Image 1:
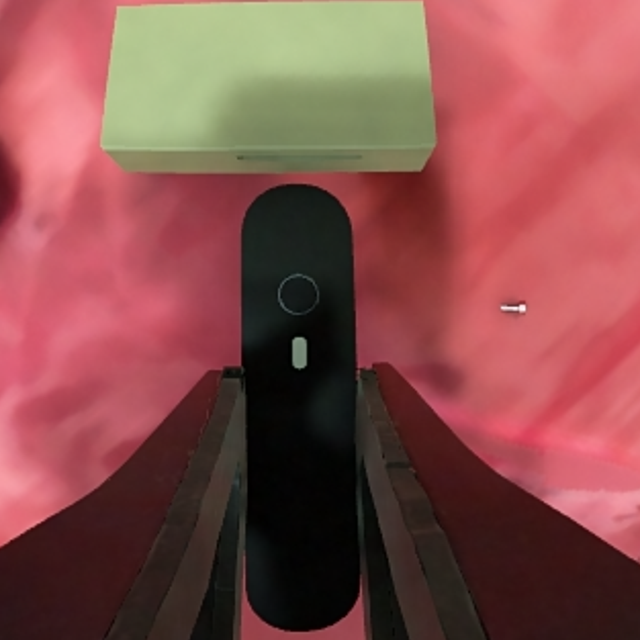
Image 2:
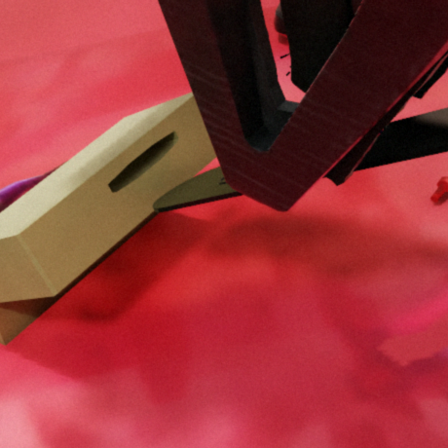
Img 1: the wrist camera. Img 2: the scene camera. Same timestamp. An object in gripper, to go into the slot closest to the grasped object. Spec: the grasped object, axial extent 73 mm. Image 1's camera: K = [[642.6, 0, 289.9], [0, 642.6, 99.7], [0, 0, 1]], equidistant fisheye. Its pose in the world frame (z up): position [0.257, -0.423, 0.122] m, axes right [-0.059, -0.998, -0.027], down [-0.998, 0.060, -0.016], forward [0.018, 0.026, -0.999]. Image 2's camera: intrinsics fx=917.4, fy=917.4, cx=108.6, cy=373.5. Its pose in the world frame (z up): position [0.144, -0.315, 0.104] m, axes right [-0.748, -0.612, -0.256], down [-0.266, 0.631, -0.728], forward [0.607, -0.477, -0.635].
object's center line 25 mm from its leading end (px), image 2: (270, 170)
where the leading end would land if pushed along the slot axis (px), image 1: (295, 170)
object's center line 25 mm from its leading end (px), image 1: (298, 341)

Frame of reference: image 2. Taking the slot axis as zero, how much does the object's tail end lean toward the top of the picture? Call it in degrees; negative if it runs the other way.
0
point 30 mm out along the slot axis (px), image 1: (300, 359)
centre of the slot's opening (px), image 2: (144, 161)
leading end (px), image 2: (168, 194)

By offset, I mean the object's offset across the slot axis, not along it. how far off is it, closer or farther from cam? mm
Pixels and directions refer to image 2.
farther, 2 mm
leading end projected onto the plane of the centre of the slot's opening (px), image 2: (160, 196)
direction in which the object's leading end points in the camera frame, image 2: [-0.59, -0.01, 0.81]

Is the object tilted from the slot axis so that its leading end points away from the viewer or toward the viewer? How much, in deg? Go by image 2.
1 degree toward
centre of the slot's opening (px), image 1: (299, 157)
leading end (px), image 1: (295, 184)
